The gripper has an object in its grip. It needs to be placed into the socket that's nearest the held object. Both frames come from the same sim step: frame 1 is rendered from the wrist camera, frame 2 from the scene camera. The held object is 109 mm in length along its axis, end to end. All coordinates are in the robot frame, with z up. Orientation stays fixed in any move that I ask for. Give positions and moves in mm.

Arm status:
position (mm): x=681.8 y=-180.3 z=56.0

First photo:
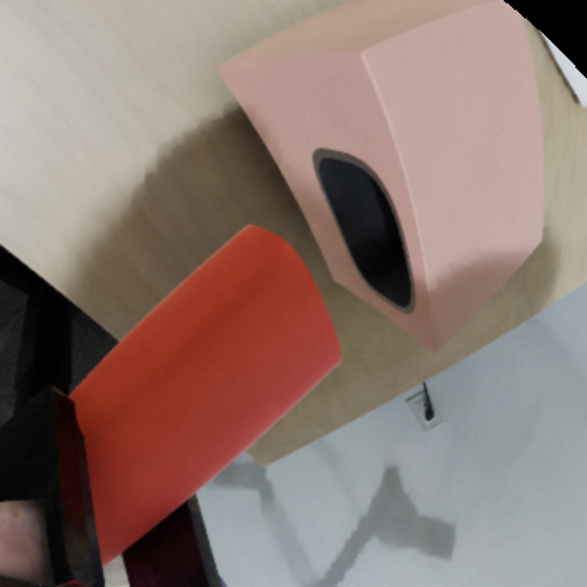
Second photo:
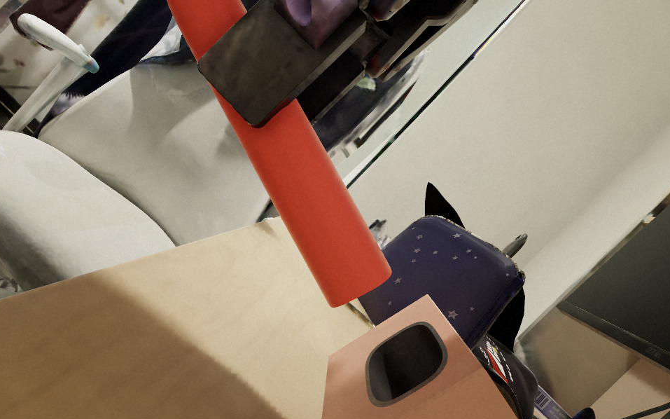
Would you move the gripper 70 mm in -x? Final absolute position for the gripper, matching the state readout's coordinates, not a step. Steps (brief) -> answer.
Now at x=681.8 y=-180.3 z=56.0
Move by x=-70.0 y=0.0 z=0.0
x: 681.8 - 70.0 = 611.8
y: -180.3 + 0.0 = -180.3
z: 56.0 + 0.0 = 56.0
Answer: x=611.8 y=-180.3 z=56.0
